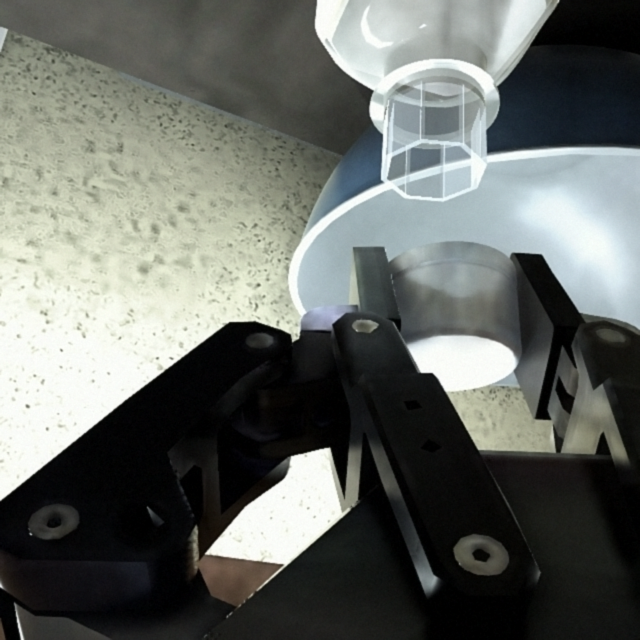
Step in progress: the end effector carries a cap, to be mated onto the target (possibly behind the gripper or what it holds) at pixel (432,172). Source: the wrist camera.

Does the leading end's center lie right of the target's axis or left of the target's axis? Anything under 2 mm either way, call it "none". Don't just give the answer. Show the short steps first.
Leading end at [445, 280], target at [432, 172]
Gap along the axis ≈ 30.2 mm
Pushed straight on, it lands at [446, 172]
Its miss has a component of 14.5 px right
Scale that way ≈ 4.09 px/mm
Offset = 14.5 / 4.09 = 3.5 mm
Final answer: Right

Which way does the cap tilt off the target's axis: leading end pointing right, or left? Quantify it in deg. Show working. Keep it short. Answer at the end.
Leading end at [445, 280]
20 mm back along its center line: [451, 357]
If it were straight, that would be at [444, 361]
The difference has a component of 5.9 px right
At about 4.65 px/mm, that's 5.9 / 4.65 = 1.3 mm
Its rear end leans asin(1.3 / 20) = 4° that way, so its leading end points left
Final answer: 4° left

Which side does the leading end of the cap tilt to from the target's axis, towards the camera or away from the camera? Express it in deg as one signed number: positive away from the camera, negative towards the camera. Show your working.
If it were straight, the cap would be seen about 63° from end-on
It's seen about 57° from end-on
Its rear end leans 63 - 57 = 6° towards the camera, so its leading end points away from the camera
Final answer: +6

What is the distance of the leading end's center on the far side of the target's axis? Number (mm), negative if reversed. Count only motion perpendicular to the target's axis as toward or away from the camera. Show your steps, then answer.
Leading end at [445, 280], target at [432, 172]
Gap along the axis ≈ 30.2 mm
Pushed straight on, it lands at [446, 172]
Its miss has a component of 0.3 px towards the camera
Scale that way ≈ 2.4 px/mm
Offset = 0.3 / 2.4 = 0.1 mm
Final answer: -0.1

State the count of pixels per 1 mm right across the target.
4.1

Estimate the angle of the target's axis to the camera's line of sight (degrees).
54

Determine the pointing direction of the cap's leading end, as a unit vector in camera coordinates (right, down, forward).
[0.03, -0.87, 0.50]

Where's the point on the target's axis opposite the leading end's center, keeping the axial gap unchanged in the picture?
[430, 280]
